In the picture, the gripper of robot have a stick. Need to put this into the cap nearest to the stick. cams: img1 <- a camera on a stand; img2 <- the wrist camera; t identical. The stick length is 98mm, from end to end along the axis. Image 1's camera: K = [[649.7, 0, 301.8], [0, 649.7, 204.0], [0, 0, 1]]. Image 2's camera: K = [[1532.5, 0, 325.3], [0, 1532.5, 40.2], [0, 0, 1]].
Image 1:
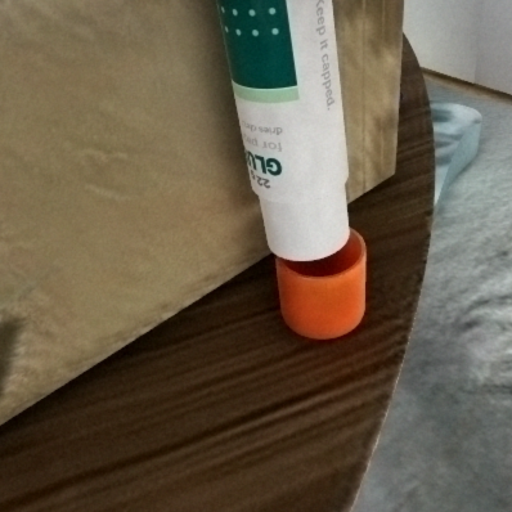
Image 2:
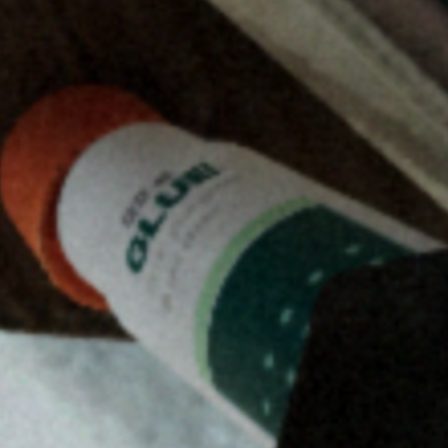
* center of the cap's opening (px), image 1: (320, 248)
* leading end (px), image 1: (308, 236)
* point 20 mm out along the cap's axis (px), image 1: (317, 191)
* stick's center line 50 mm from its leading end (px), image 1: (284, 68)
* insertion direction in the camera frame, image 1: [0.05, 0.80, 0.59]
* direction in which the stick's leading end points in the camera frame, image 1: [0.12, 0.84, 0.52]
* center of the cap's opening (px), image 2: (132, 220)
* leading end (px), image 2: (142, 209)
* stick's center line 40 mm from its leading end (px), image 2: (279, 297)
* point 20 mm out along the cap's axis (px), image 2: (180, 273)
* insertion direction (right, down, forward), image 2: [-0.41, -0.23, 0.88]
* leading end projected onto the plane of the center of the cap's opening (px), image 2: (132, 198)
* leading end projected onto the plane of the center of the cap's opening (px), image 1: (309, 248)
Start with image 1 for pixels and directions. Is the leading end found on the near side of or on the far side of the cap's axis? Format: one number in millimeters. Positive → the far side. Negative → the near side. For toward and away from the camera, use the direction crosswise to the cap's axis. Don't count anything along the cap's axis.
0
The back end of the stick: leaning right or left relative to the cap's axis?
left
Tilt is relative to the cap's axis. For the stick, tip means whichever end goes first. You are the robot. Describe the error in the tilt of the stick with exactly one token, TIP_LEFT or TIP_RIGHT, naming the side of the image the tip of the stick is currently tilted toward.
TIP_RIGHT
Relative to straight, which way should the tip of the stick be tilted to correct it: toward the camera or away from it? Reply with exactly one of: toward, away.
away
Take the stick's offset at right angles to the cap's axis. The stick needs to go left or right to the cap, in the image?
Right
